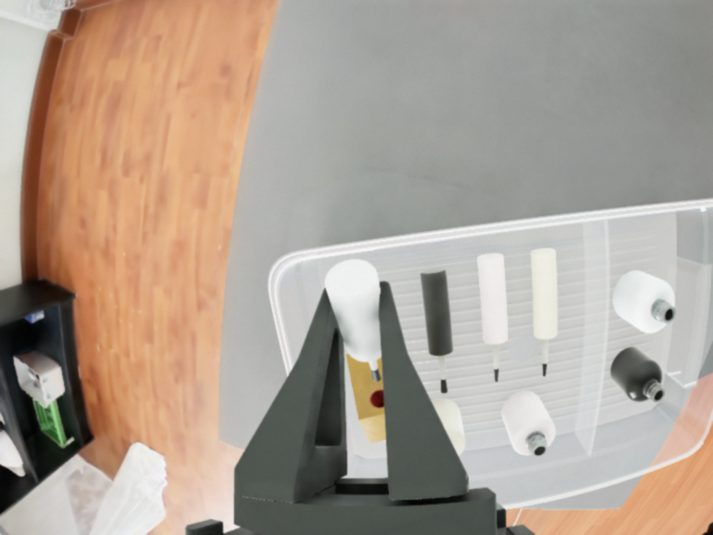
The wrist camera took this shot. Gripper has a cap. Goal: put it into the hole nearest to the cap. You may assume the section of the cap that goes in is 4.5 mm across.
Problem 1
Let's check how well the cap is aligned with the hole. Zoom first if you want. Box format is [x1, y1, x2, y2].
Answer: [330, 320, 430, 420]
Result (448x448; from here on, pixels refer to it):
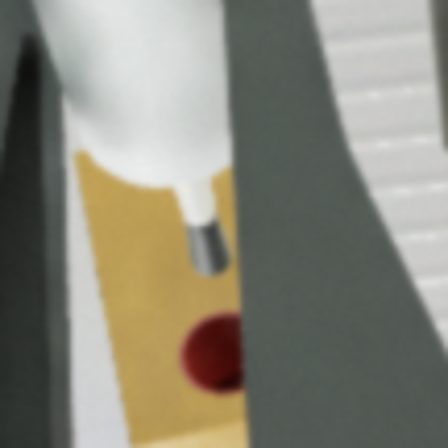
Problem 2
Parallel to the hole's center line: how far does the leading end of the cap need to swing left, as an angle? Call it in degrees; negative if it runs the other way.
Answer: -1
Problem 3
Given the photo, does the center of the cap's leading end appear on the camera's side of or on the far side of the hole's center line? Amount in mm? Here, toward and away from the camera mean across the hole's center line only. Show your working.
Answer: Leading end at (211, 259), hole at (225, 352)
Gap along the axis ≈ 17.5 mm
Pushed straight in, it lands at (234, 330)
Its miss has a component of 18.2 px away from the camera
Scale that way ≈ 7.32 px/mm
Offset = 18.2 / 7.32 = 2.5 mm
=> 2.5 mm to the far side
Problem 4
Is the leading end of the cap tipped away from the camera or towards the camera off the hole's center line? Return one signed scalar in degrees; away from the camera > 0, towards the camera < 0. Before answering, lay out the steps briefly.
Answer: Leading end at (211, 259)
30 mm back along its center line: (172, 109)
If it were straight, that would be at (162, 104)
The difference has a component of 8.0 px towards the camera
At about 8.33 px/mm, that's 8.0 / 8.33 = 1.0 mm
Its rear end leans asin(1.0 / 30) = 2° that way, so its leading end points away from the camera
=> 2
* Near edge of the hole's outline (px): (237, 389)
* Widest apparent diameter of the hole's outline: 87 px
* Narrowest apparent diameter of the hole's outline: 75 px
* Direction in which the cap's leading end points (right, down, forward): [0.17, 0.71, 0.68]
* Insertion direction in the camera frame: [0.20, 0.73, 0.66]
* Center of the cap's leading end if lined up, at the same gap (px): (202, 282)
